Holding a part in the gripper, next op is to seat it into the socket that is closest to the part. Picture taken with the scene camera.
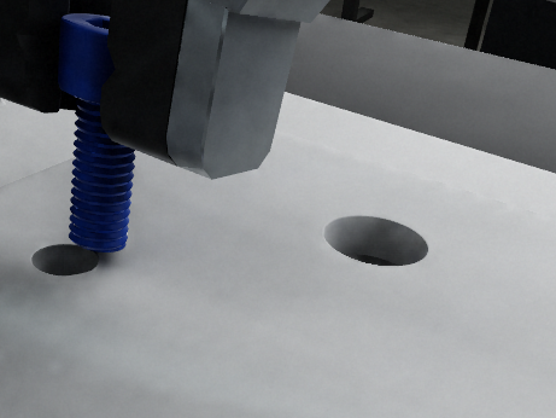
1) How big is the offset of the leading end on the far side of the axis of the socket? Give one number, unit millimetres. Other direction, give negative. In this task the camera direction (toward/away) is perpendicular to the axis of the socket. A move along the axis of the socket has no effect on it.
1

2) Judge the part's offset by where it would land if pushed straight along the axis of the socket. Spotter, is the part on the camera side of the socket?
No

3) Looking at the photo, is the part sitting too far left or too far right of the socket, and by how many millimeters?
Too far right, 5 mm

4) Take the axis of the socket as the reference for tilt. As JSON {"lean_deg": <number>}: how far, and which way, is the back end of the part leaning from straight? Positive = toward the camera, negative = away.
{"lean_deg": -4}

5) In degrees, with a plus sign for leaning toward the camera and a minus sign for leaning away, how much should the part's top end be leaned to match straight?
+4°
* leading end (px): (97, 241)
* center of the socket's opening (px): (65, 258)
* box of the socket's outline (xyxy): [32, 243, 97, 274]
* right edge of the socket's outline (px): (98, 259)
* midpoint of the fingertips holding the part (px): (102, 135)
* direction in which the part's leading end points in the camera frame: [-0.20, 0.82, 0.54]
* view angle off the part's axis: 67°
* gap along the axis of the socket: 2 mm
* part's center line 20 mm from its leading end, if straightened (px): (94, 97)
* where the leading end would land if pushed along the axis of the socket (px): (98, 255)
